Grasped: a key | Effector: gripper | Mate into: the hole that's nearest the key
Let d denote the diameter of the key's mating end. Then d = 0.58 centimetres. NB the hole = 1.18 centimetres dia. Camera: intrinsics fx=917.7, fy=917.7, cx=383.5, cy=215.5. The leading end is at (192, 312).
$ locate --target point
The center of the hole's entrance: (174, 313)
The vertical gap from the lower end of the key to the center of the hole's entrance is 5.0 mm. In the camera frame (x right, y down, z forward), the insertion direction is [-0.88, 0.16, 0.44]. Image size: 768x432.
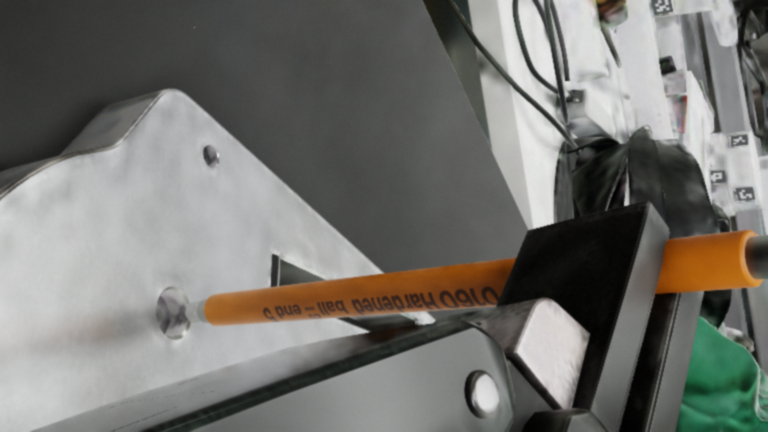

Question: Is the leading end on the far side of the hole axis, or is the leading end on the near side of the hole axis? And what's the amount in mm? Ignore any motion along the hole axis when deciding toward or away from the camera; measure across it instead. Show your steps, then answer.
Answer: Leading end at (192, 312), hole at (174, 313)
Gap along the axis ≈ 5.0 mm
Pushed straight in, it lands at (175, 314)
Its miss has a component of 1.4 px to the far side
Scale that way ≈ 2.68 px/mm
Offset = 1.4 / 2.68 = 0.5 mm
So: 0.5 mm to the far side

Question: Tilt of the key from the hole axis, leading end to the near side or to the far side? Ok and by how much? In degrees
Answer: 20 deg to the far side

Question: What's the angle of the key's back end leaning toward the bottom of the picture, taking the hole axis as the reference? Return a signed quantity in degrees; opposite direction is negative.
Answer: 1
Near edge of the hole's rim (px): (158, 315)
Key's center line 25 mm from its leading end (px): (251, 306)
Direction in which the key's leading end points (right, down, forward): [-0.68, 0.13, 0.72]
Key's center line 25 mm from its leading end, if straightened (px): (277, 300)
